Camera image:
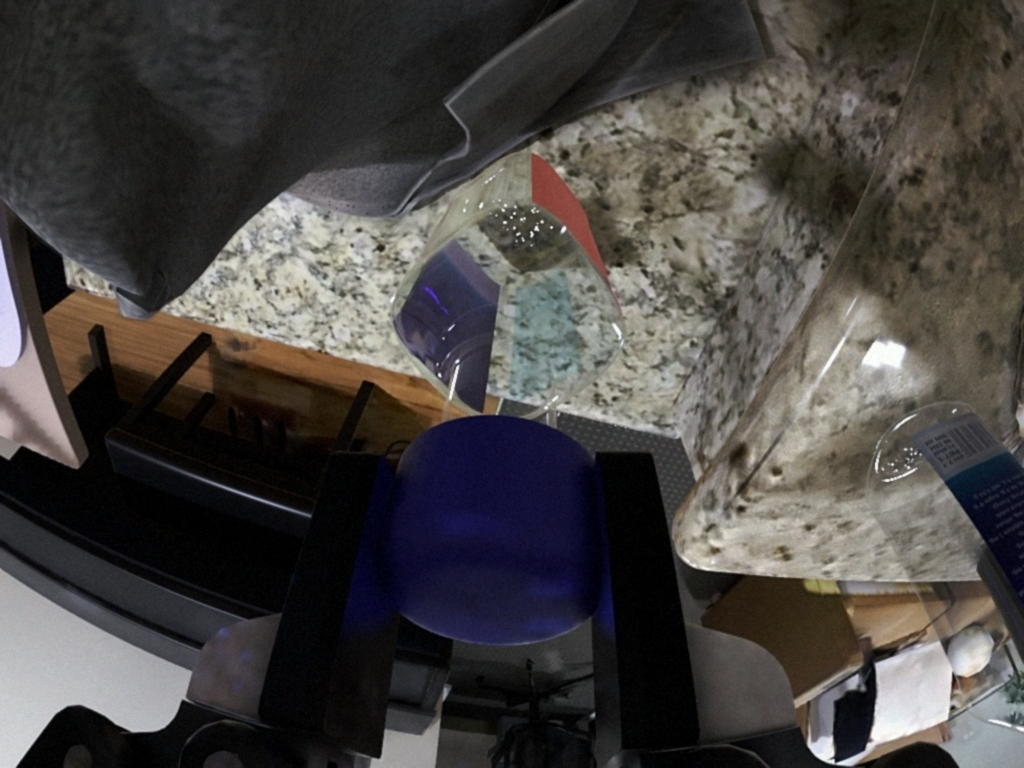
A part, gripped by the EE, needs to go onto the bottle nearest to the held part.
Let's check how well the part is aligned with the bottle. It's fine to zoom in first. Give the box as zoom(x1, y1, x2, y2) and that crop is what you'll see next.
zoom(120, 210, 640, 730)
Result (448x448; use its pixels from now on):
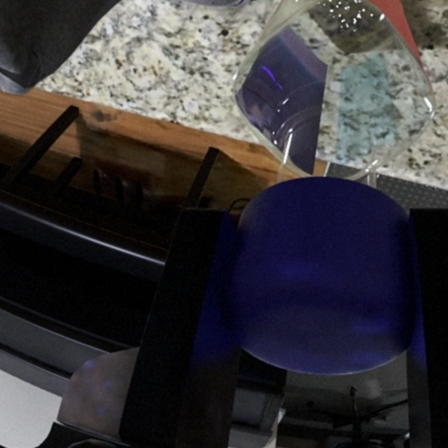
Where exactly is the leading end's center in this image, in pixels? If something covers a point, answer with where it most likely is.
x=326, y=242
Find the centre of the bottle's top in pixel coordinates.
x=326, y=188
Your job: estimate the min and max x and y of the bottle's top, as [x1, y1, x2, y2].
[276, 146, 376, 223]
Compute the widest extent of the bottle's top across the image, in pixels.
100 px
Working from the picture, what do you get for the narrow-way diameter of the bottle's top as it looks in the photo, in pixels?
76 px
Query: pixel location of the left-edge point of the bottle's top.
x=276, y=184
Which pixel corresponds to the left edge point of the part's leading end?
x=239, y=233
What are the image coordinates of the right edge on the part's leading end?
x=414, y=249
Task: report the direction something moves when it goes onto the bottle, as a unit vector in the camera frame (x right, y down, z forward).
[0.03, -0.57, 0.82]
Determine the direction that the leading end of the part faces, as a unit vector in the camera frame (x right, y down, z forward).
[0.06, -0.60, 0.80]
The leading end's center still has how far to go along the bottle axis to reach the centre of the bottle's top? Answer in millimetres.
31.7 mm
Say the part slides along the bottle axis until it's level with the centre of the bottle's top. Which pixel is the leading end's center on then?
x=333, y=141
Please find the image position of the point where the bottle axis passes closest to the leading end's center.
x=318, y=289
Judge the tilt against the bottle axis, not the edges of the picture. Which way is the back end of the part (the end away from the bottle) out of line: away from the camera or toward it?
Away from the camera
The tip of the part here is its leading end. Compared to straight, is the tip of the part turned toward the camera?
Yes
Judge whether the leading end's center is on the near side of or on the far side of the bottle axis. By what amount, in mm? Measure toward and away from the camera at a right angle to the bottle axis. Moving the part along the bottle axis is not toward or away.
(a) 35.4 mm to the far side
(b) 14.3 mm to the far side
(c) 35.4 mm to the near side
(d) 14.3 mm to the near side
d
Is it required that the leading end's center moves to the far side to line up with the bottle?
yes
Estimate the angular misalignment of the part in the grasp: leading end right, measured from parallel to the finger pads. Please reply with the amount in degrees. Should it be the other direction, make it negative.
1.6
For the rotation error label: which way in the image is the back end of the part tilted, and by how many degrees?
Left, 1.6°
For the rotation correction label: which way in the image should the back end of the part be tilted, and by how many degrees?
Right, 1.6°
